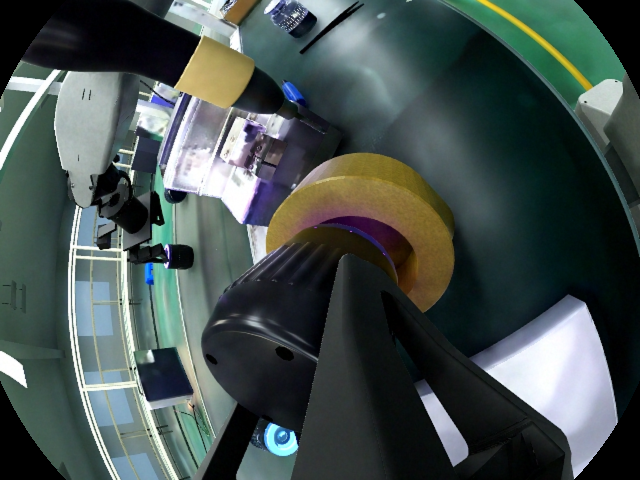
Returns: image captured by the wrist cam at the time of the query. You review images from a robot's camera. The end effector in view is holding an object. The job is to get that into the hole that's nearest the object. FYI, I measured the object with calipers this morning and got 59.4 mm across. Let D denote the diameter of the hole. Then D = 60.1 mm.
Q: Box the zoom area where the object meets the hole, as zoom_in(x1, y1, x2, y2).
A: zoom_in(190, 160, 490, 460)
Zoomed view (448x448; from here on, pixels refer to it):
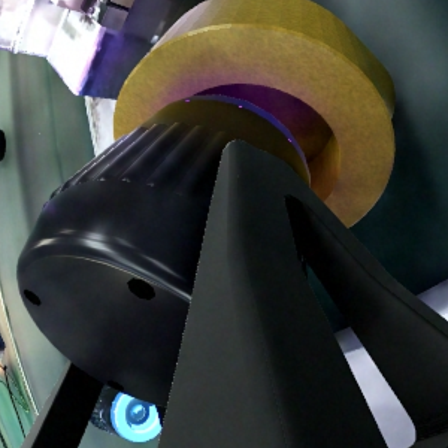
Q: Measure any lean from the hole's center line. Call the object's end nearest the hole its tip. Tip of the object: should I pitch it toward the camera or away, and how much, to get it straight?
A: Toward, 12°
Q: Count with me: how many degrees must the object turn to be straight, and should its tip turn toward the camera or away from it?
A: 12 degrees, toward the camera.
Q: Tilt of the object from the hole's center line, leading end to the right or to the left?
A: Right
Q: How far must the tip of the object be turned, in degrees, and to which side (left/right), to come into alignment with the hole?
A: 5 degrees, left
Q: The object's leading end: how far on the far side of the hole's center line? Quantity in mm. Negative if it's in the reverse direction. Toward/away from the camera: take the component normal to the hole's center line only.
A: 2.2
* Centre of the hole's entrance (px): (247,165)
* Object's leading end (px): (218,180)
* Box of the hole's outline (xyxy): [159, 84, 340, 225]
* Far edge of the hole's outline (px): (231,221)
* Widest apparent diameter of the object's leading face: 180 px
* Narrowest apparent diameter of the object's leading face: 151 px
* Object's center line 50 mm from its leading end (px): (155,297)
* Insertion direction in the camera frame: [0.25, -0.55, 0.79]
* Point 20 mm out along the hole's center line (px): (237,211)
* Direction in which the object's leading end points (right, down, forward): [0.31, -0.35, 0.89]
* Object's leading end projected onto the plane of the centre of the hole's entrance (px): (223,164)
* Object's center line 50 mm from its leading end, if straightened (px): (171,327)
